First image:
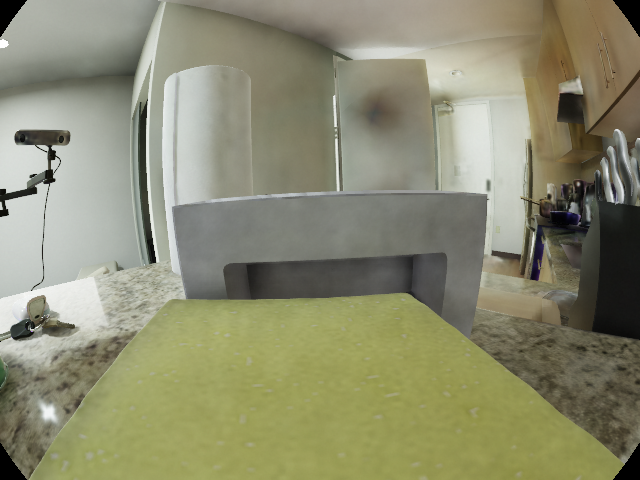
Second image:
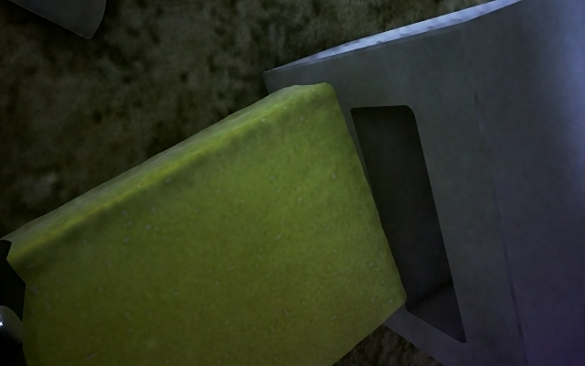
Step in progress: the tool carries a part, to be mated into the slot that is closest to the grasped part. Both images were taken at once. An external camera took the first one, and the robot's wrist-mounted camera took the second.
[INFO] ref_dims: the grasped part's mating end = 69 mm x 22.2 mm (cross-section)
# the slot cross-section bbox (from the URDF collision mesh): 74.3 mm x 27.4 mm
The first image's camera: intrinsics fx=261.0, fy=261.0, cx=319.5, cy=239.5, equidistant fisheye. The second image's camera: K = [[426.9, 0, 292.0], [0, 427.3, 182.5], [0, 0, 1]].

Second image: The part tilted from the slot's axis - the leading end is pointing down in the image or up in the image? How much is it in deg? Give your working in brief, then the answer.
Leading end at (353, 193)
50 mm back along its center line: (200, 300)
If it were straight, that would be at (188, 279)
The difference has a component of 24.1 px down in the image
At about 4.18 px/mm, that's 24.1 / 4.18 = 5.8 mm
Its back end leans asin(5.8 / 50) = 7° that way, so its leading end points up in the image
=> 7° up
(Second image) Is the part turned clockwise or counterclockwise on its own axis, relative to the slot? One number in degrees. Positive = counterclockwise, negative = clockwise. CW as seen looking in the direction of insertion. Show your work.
Across its leading end, its midline runs from (309, 81) to (388, 284)
Matched to the slot, that would run from (306, 81) to (392, 287)
So it's rolled about 3° clockwise
=> -3
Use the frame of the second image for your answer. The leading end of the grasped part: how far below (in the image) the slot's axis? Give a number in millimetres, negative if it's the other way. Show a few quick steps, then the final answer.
Leading end at (353, 193), slot at (408, 226)
Gap along the axis ≈ 12.9 mm
Pushed straight in, it lands at (388, 175)
Its miss has a component of 54.0 px up in the image
Scale that way ≈ 3.44 px/mm
Offset = 54.0 / 3.44 = 15.7 mm
=> -15.7
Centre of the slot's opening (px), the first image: (341, 298)
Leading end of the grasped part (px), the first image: (290, 331)
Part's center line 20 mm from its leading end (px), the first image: (297, 376)
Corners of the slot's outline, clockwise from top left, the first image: (222, 263), (448, 250), (440, 321), (235, 338)
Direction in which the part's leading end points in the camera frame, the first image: [-0.17, -0.17, 0.97]
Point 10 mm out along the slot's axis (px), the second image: (382, 241)
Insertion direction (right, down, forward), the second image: [0.84, -0.40, 0.36]
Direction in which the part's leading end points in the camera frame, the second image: [0.79, -0.51, 0.34]
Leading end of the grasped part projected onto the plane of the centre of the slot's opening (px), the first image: (292, 310)
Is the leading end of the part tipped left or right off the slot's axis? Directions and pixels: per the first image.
Left
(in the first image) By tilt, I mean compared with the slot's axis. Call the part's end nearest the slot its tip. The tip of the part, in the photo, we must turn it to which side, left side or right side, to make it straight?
right
